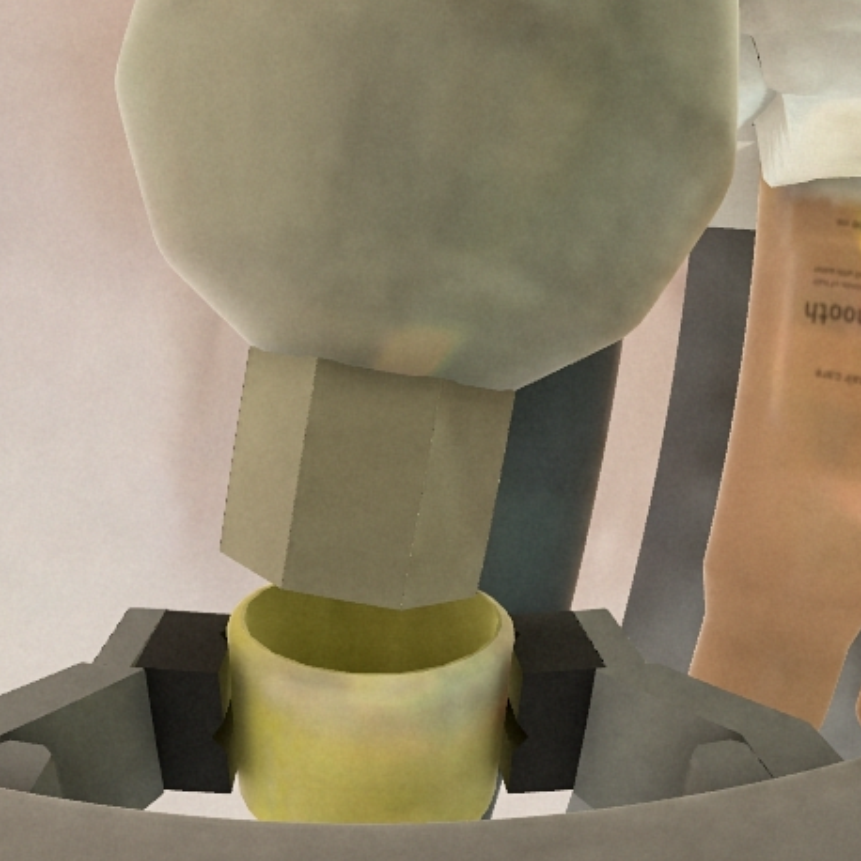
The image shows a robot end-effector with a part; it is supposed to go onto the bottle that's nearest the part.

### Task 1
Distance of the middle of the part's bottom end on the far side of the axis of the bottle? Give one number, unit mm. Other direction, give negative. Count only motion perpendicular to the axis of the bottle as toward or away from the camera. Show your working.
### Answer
Leading end at (371, 613), bottle at (350, 561)
Gap along the axis ≈ 7.5 mm
Pushed straight on, it lands at (381, 553)
Its miss has a component of 13.2 px further from the camera
Scale that way ≈ 2.36 px/mm
Offset = 13.2 / 2.36 = 5.6 mm
So: 5.6

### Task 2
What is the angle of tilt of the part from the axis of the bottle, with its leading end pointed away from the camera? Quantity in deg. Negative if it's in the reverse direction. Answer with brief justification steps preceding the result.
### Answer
Leading end at (371, 613)
20 mm back along its center line: (368, 751)
If it were straight, that would be at (344, 755)
The difference has a component of 5.9 px further from the camera
At about 3.91 px/mm, that's 5.9 / 3.91 = 1.5 mm
Its rear end leans asin(1.5 / 20) = 4° that way, so its leading end points nearer to the camera
So: -4

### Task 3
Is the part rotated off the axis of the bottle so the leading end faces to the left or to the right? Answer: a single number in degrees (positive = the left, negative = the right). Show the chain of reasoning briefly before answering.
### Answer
Leading end at (371, 613)
20 mm back along its center line: (368, 751)
If it were straight, that would be at (344, 755)
The difference has a component of 22.6 px to the right
At about 7.87 px/mm, that's 22.6 / 7.87 = 2.9 mm
Its rear end leans asin(2.9 / 20) = 8° that way, so its leading end points to the left
So: 8
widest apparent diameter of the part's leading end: 289 px
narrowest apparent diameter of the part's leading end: 118 px
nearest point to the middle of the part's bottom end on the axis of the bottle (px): (340, 625)
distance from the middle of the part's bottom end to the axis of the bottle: 6.4 mm
